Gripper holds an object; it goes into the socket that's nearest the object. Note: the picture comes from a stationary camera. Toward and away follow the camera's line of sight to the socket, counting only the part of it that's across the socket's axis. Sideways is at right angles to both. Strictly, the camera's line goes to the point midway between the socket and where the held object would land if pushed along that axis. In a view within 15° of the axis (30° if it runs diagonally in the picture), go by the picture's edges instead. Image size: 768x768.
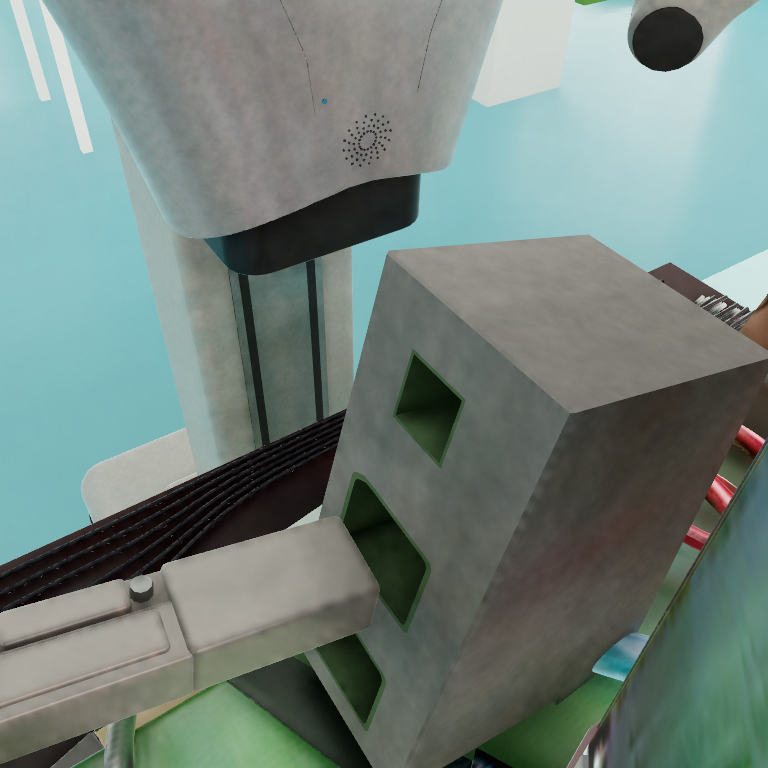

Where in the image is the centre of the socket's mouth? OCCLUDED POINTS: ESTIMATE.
(380,548)
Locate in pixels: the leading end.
(356,569)
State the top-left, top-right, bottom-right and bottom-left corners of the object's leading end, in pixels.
(339,511), (384,588), (373,629), (331,553)
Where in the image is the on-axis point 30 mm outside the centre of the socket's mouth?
(233,600)
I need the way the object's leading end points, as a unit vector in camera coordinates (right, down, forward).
[0.87, -0.18, 0.45]
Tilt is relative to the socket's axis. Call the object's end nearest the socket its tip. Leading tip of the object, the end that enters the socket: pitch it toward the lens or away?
Away
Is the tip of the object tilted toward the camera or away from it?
toward
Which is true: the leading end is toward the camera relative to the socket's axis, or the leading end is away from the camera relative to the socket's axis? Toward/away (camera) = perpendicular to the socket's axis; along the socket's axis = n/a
Toward
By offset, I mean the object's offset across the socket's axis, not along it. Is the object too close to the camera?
Yes.
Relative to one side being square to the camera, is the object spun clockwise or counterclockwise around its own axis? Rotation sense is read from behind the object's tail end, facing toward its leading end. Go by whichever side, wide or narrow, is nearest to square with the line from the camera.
Counterclockwise
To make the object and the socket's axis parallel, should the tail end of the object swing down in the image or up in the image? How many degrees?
Down, 2.1°
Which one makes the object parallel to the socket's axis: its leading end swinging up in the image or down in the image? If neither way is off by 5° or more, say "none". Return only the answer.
none
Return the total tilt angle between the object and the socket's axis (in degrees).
7.5°
